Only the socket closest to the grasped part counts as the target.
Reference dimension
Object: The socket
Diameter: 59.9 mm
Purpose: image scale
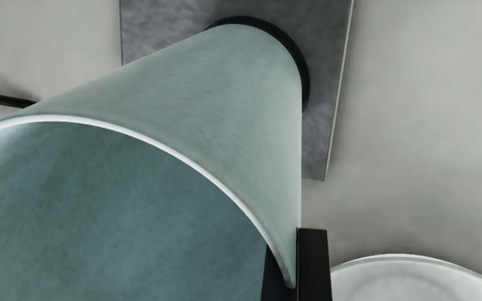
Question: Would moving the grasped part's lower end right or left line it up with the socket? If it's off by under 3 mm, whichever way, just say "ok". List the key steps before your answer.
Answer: Leading end at (238, 85), socket at (243, 84)
Gap along the axis ≈ 3.7 mm
Pushed straight in, it lands at (241, 83)
Its miss has a component of 2.0 px left
Scale that way ≈ 2.17 px/mm
Offset = 2.0 / 2.17 = 0.9 mm
Final answer: ok

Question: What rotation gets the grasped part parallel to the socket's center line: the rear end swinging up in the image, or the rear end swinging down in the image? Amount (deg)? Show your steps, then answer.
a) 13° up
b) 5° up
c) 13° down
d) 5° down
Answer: Leading end at (238, 85)
50 mm back along its center line: (205, 136)
If it were straight, that would be at (202, 125)
The difference has a component of 10.6 px down in the image
At about 2.6 px/mm, that's 10.6 / 2.6 = 4.1 mm
Its rear end leans asin(4.1 / 50) = 5° that way, so its leading end points up in the image
Final answer: b

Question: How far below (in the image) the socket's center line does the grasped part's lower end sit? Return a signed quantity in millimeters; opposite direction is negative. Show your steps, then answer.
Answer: Leading end at (238, 85), socket at (243, 84)
Gap along the axis ≈ 3.7 mm
Pushed straight in, it lands at (241, 83)
Its miss has a component of 0.4 px up in the image
Scale that way ≈ 2.16 px/mm
Offset = 0.4 / 2.16 = 0.2 mm
Final answer: -0.2

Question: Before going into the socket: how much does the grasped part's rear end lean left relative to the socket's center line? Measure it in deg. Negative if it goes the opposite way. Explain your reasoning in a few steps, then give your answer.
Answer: Leading end at (238, 85)
50 mm back along its center line: (205, 136)
If it were straight, that would be at (202, 125)
The difference has a component of 2.6 px right
At about 2.68 px/mm, that's 2.6 / 2.68 = 1.0 mm
Its rear end leans asin(1.0 / 50) = 1° that way, so its leading end points left
Final answer: -1
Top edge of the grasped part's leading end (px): (237, 23)
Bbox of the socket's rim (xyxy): [180, 16, 309, 145]
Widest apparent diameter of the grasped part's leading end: 126 px
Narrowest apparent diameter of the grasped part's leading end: 114 px
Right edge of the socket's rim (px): (310, 89)
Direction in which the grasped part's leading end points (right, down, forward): [0.24, -0.48, 0.85]
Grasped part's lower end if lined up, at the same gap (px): (241, 86)
